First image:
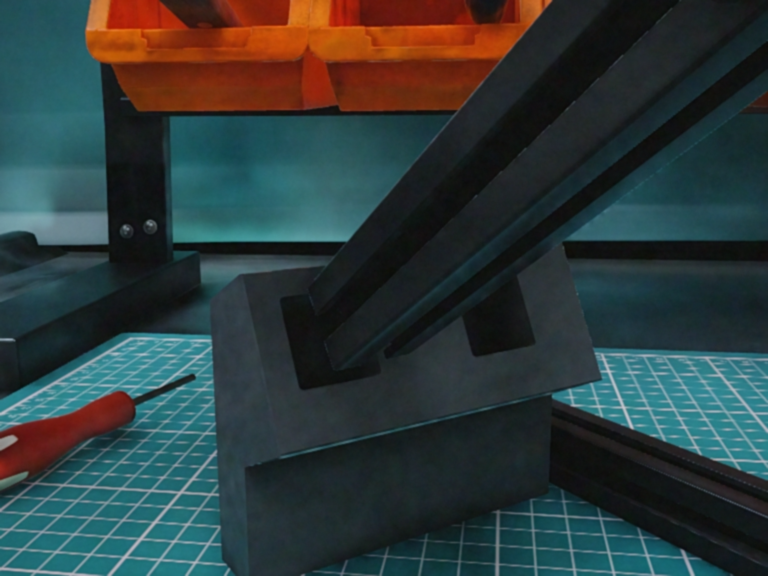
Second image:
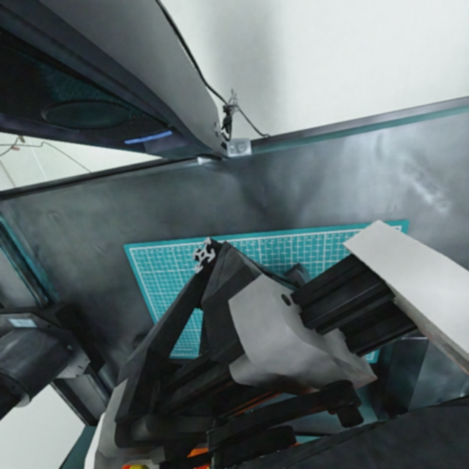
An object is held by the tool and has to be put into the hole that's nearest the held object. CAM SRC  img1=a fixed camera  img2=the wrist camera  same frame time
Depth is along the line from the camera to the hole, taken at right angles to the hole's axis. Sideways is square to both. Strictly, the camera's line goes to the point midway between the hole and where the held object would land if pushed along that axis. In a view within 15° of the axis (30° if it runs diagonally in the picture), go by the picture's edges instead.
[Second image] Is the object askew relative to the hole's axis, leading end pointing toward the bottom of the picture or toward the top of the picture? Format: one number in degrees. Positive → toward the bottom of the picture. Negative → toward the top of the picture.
0
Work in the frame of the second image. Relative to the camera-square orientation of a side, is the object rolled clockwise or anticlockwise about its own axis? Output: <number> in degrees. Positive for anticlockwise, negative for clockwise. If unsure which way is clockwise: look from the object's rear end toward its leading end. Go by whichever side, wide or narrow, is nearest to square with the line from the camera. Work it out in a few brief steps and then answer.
Across its leading end, its midline runs from [282, 294] to [294, 285]
Square to the camera, that would run from [285, 297] to [290, 282]
So it's rolled about 35° clockwise
Answer: -35
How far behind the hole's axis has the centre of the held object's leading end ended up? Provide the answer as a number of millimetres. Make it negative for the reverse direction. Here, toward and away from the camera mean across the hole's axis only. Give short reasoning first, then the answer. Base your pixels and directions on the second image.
The second image: leading end at [288, 289], hole at [294, 292]
The first image: leading end at [360, 320], hole at [331, 336]
Let g be the gap along the axis, d the offset away from the second image's camera, and s the offset downward in the second image
s ≈ 0.0 mm
In the second image it looks 7.7 mm out along the axis: 0.52 g + 0.85 d = 7.7
In the first image it looks -0.2 mm across the axis (down is positive): 0.94 d - 0.33 s = -0.2
Solving: g = 15.2 mm, d = -0.2 mm
Answer: -0.2
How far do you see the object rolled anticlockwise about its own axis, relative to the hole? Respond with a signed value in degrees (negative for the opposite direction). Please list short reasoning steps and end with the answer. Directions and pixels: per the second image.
Across its leading end, its midline runs from [282, 294] to [294, 285]
Matched to the hole, that would run from [281, 293] to [294, 285]
So it's rolled about 2° anticlockwise
Answer: 2
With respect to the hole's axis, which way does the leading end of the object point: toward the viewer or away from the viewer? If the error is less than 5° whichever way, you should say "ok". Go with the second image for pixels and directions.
Away
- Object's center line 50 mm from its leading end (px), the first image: [469, 219]
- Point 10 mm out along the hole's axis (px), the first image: [350, 326]
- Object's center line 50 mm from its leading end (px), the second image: [267, 281]
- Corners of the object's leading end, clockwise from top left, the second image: [278, 287], [289, 278], [299, 292], [286, 301]
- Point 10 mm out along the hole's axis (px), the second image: [290, 290]
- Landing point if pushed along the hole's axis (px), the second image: [294, 292]
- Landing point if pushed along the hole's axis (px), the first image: [330, 336]
